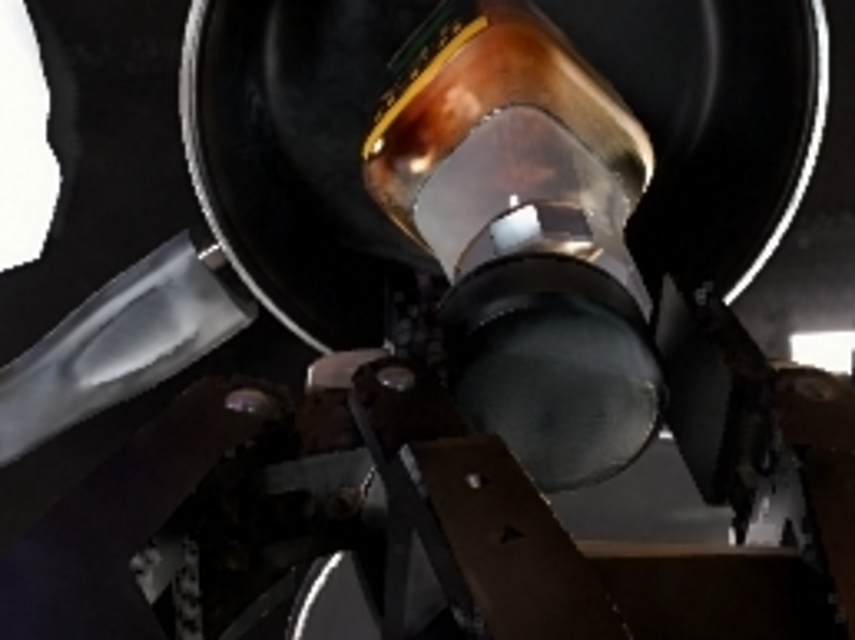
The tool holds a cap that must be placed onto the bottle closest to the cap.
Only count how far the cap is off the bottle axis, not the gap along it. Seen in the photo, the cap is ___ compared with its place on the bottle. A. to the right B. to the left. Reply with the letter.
B
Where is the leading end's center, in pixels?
[538, 348]
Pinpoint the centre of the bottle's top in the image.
[555, 320]
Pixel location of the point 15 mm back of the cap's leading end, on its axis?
[548, 390]
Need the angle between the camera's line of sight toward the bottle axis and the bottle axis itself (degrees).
26.6 degrees
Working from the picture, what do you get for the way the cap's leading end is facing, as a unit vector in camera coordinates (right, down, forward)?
[0.01, -0.43, 0.90]
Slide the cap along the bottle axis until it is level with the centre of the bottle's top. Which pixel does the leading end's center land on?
[534, 333]
